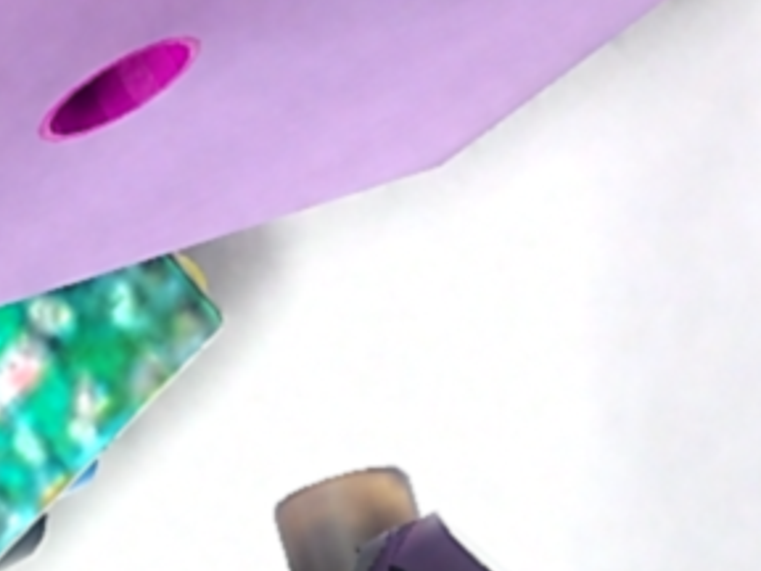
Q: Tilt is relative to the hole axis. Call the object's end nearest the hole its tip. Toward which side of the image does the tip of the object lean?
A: Right
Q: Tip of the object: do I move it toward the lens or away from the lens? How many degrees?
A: Toward the lens, 11.6°
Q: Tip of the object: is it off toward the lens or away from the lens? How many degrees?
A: Away from the lens, 11.6°
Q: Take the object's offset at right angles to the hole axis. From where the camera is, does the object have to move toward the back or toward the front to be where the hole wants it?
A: front
